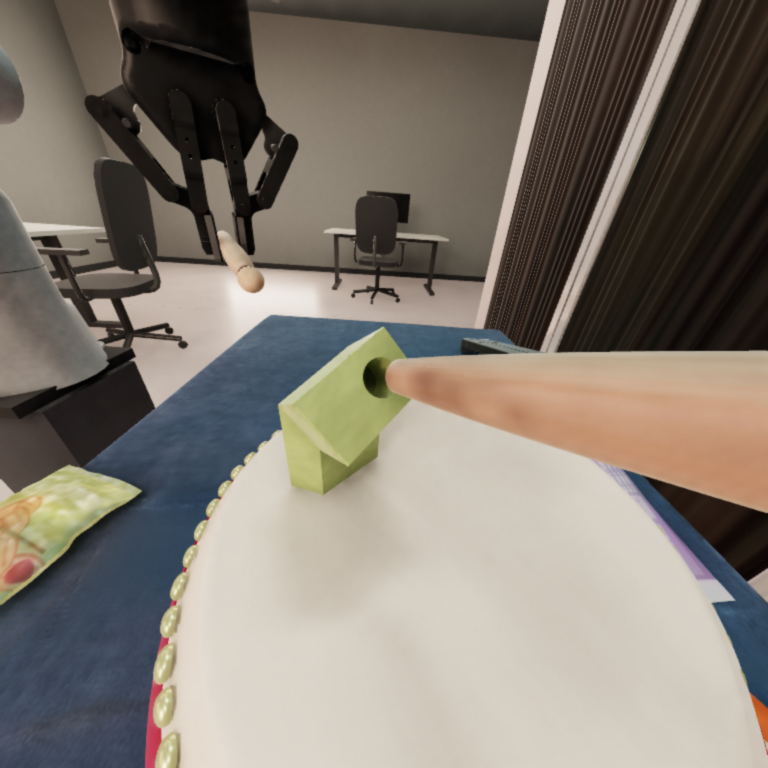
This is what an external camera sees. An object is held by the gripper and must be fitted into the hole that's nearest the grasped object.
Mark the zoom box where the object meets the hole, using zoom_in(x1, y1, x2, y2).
zoom_in(310, 260, 490, 440)
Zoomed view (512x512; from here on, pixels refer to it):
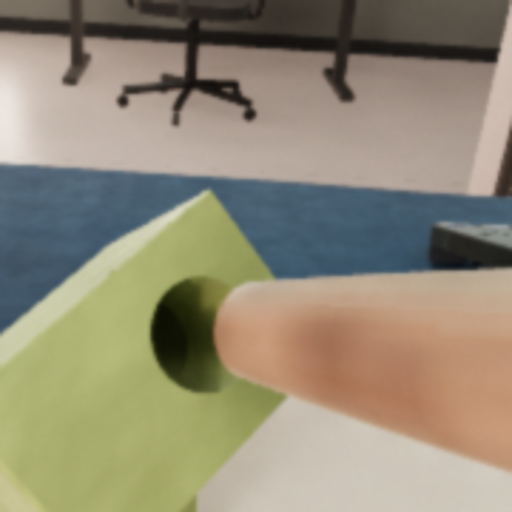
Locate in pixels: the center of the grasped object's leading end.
[244, 329]
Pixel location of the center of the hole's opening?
[204, 334]
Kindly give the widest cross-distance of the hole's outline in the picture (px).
117
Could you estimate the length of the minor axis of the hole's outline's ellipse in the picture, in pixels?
104
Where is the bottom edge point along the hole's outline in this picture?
[215, 392]
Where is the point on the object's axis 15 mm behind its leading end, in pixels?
[355, 345]
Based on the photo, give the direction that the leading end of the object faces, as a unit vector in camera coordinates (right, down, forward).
[-0.56, -0.11, 0.82]
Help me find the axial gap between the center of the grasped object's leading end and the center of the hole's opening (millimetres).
8.8
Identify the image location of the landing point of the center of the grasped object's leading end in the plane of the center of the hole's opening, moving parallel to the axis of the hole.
[204, 336]
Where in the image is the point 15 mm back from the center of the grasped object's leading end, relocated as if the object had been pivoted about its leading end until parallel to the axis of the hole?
[336, 312]
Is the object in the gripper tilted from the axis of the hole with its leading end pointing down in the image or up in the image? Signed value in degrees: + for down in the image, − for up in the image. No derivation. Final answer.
-11
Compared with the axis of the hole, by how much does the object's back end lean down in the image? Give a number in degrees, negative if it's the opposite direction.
11
